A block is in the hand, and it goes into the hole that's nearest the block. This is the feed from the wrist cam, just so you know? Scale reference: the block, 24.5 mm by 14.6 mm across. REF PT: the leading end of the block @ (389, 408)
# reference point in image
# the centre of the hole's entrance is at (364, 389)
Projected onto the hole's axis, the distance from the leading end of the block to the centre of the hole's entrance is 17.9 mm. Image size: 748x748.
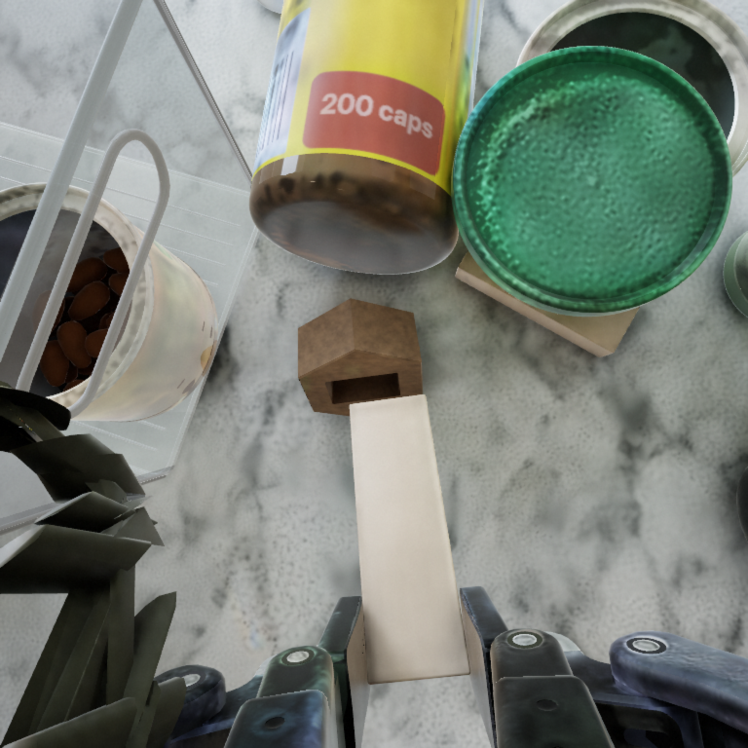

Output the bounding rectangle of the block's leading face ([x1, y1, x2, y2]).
[348, 393, 426, 423]
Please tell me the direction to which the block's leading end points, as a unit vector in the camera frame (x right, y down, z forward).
[-0.09, -0.85, 0.53]
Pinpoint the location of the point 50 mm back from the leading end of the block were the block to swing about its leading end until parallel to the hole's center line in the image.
(408, 569)
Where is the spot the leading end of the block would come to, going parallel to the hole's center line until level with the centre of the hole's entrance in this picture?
(383, 363)
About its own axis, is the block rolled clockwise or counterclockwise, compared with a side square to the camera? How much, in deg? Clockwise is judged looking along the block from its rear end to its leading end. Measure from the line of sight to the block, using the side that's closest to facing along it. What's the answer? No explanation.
Counterclockwise, 3°
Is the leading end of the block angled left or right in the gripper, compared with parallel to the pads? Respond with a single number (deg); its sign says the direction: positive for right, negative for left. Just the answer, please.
-1
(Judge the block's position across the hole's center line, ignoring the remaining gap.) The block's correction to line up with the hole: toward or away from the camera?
Away
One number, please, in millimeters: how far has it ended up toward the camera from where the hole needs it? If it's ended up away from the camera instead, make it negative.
+16 mm
